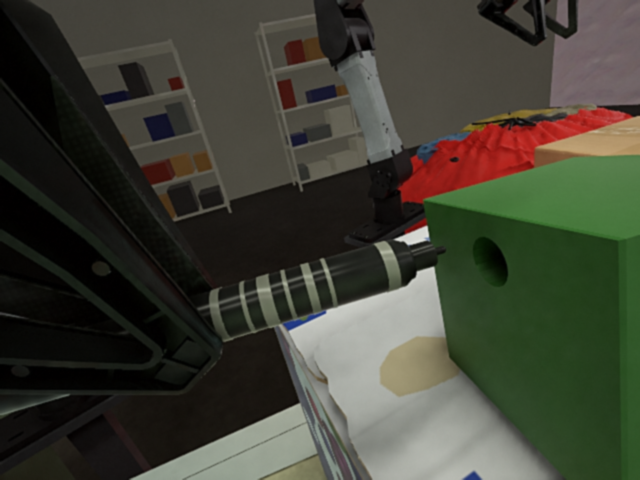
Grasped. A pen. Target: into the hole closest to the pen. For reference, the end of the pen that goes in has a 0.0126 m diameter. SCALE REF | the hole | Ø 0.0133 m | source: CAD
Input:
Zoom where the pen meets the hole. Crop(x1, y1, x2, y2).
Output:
crop(290, 90, 570, 370)
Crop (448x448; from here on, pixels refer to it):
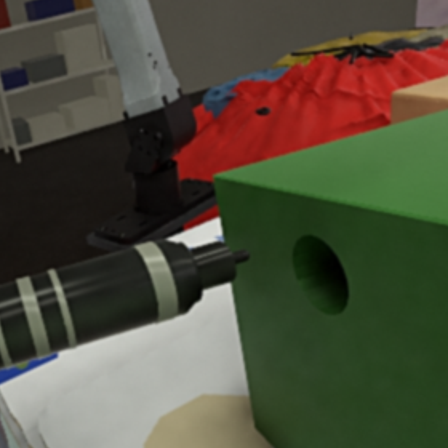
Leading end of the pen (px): (249,254)
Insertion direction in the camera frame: [0.96, -0.27, 0.09]
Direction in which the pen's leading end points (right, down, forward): [0.96, -0.27, 0.09]
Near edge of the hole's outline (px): (344,269)
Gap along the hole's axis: 9 mm

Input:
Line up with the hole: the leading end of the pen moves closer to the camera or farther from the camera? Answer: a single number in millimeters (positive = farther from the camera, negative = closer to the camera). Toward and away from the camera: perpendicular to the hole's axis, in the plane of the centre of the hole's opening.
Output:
0
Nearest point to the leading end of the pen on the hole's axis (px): (264,291)
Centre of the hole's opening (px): (318,274)
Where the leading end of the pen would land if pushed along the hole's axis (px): (302,238)
